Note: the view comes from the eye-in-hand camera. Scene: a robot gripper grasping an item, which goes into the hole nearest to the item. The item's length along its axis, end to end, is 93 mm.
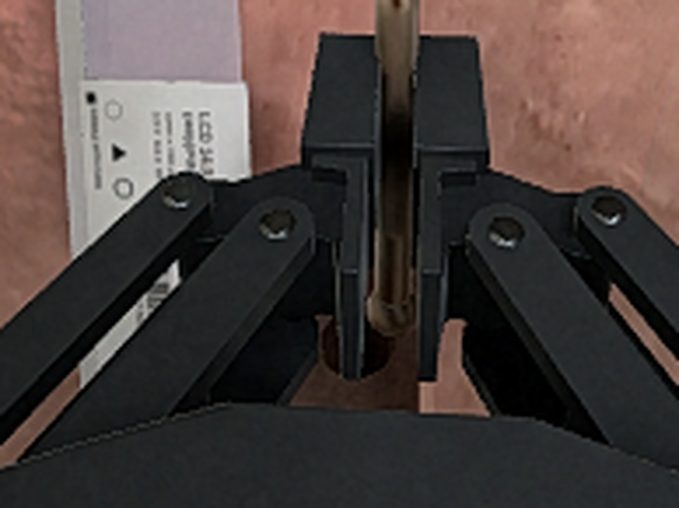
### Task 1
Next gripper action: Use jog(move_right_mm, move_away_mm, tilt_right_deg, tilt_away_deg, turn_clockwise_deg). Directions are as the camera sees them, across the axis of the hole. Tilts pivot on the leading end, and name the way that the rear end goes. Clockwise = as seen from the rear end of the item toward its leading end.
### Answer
jog(-5.9, 0.9, -4, 3, 0)
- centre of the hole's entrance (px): (357, 341)
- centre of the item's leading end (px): (394, 314)
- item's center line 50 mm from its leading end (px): (397, 32)
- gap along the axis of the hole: 6 mm
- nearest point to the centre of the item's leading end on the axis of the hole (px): (353, 314)
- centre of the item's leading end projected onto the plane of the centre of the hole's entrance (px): (396, 342)
